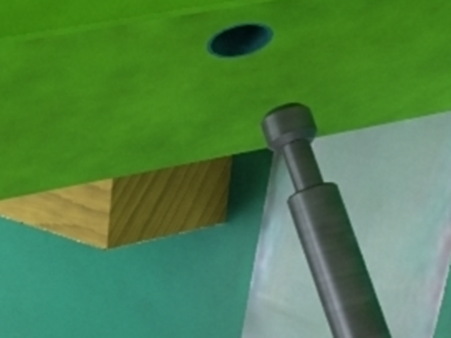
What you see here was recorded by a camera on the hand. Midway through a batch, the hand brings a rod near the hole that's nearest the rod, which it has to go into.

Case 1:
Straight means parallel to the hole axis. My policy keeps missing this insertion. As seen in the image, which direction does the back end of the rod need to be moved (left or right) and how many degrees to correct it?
Left, 4 degrees
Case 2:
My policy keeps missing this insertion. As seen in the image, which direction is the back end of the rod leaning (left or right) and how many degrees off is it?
Right, 4 degrees
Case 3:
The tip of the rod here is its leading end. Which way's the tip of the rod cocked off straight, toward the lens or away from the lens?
Toward
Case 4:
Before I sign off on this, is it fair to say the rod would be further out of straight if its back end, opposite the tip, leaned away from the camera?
Yes
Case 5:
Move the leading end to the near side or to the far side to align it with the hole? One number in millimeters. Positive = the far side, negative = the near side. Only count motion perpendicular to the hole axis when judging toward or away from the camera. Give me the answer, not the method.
-5.2
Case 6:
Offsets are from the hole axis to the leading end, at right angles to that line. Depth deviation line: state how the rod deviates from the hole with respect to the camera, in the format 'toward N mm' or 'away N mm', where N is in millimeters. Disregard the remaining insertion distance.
away 5.2 mm
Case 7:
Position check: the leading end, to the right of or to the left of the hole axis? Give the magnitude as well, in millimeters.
Right, 2.6 mm
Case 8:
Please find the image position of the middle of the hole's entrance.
(240, 41)
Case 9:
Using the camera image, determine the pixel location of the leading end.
(283, 111)
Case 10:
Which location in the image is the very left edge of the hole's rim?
(210, 48)
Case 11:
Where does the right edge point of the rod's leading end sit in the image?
(308, 102)
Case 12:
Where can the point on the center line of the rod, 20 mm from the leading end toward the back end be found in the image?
(341, 276)
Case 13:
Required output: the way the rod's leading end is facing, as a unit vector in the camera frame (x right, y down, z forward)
[-0.33, -0.92, 0.20]
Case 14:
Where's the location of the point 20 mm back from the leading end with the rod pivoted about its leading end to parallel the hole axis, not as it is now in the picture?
(329, 277)
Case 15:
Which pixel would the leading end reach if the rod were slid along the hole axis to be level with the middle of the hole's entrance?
(267, 55)
